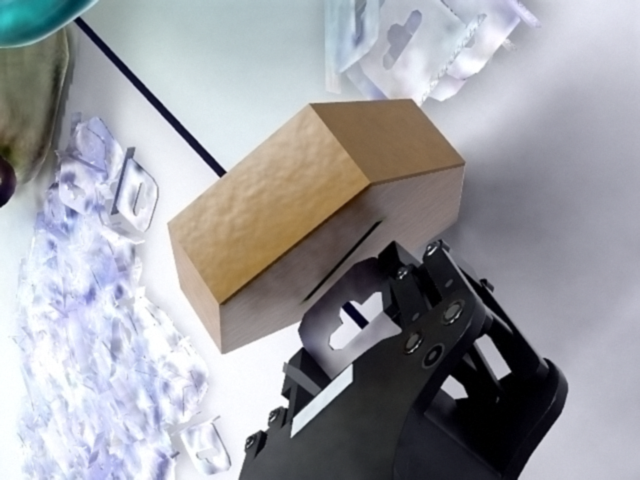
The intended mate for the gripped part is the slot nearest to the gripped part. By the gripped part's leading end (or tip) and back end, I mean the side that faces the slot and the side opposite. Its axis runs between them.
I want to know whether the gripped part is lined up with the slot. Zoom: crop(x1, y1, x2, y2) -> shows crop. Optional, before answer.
crop(210, 160, 440, 390)
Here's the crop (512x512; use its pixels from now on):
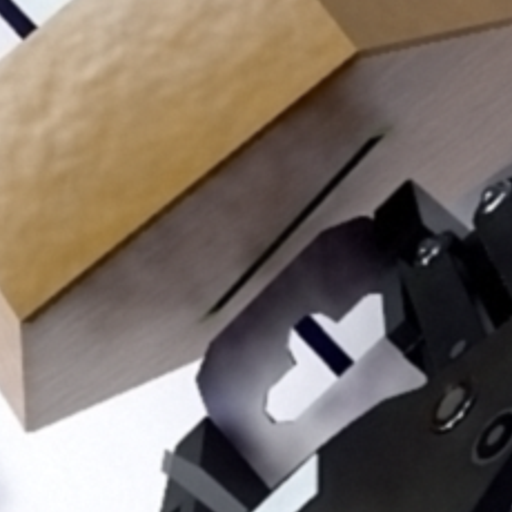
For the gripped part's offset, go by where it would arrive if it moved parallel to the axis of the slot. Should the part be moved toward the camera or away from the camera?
toward the camera
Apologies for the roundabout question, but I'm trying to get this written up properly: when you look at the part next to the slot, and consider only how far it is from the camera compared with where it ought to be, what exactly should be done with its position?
Move it closer to the camera
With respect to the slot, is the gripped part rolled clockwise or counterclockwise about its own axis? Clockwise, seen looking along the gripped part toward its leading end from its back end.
Clockwise
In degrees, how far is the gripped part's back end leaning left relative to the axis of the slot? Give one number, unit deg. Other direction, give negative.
-6
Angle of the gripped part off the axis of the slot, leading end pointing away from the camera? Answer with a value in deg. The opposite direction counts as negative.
-3
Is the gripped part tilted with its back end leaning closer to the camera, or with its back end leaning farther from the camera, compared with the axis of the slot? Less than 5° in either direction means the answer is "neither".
neither
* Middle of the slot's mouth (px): (289, 230)
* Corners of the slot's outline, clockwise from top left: (369, 138), (385, 133), (220, 310), (204, 316)
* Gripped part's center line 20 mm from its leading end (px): (360, 393)
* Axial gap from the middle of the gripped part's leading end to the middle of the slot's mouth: 0.3 cm
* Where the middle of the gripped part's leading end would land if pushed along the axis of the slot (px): (255, 271)
